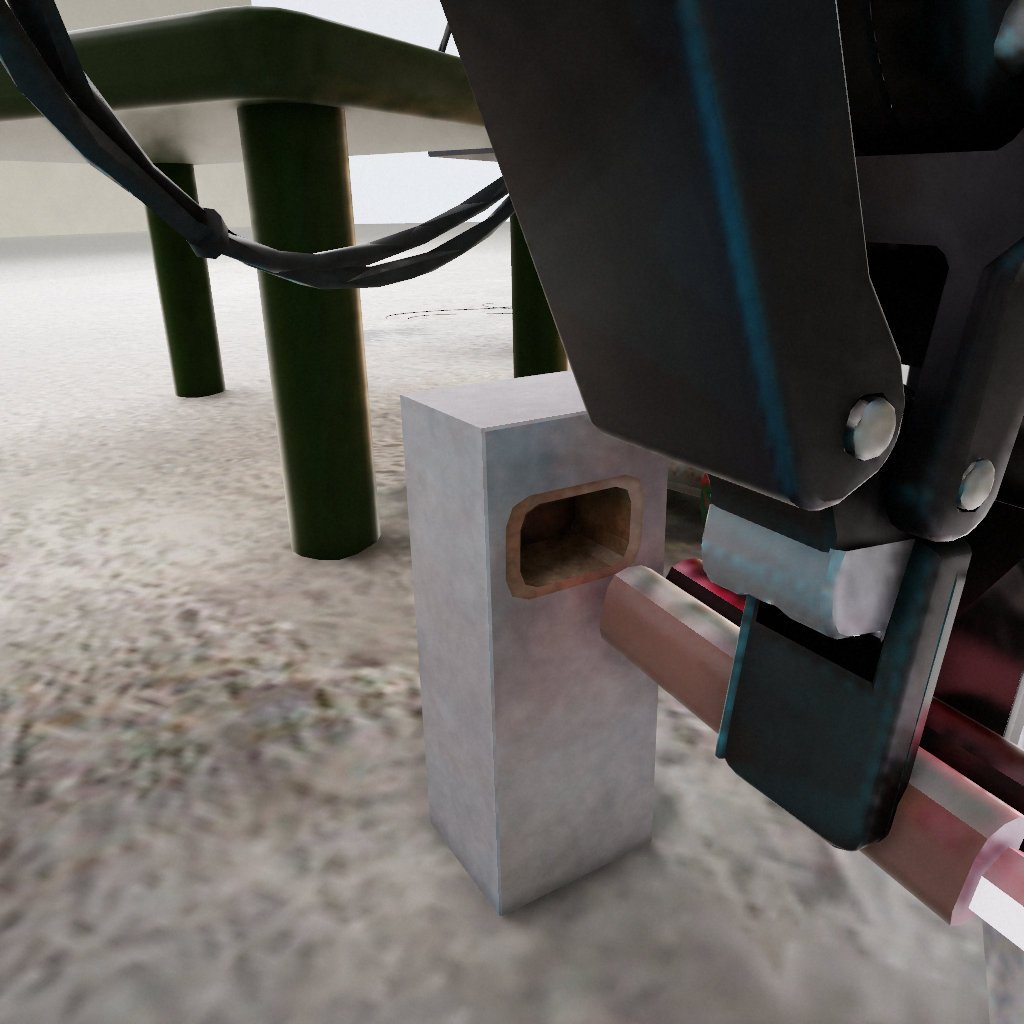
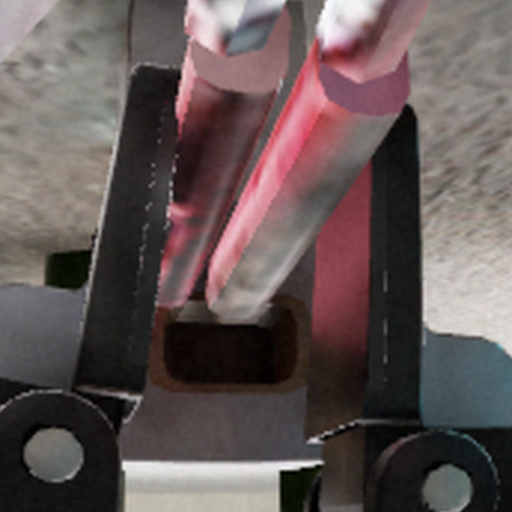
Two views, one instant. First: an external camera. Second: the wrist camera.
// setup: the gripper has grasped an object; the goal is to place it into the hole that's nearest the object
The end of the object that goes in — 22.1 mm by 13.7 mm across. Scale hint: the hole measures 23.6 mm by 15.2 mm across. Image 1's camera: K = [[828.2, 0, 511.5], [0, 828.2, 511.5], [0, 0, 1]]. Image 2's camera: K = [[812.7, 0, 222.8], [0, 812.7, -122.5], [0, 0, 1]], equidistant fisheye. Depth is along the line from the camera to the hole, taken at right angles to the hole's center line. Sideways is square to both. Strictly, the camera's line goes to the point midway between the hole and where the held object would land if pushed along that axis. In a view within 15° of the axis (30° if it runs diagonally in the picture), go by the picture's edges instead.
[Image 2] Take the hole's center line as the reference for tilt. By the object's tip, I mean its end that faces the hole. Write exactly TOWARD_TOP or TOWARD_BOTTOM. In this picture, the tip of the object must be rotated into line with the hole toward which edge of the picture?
TOWARD_TOP
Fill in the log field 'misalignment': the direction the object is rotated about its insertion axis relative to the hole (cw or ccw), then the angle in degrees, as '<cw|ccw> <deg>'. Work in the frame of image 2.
cw 6.9
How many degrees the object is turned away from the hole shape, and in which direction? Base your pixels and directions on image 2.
6.9° clockwise
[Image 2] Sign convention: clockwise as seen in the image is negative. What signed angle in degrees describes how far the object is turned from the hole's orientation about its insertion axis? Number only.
-6.9
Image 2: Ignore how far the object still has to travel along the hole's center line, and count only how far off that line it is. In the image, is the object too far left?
Yes
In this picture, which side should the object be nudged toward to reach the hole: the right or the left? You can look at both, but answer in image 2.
It should be nudged toward the right.
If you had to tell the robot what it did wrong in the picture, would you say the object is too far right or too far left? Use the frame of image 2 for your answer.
I'd say it's too far left.
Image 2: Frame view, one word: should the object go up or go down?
down
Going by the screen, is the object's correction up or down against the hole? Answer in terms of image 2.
The correction is down on the screen.
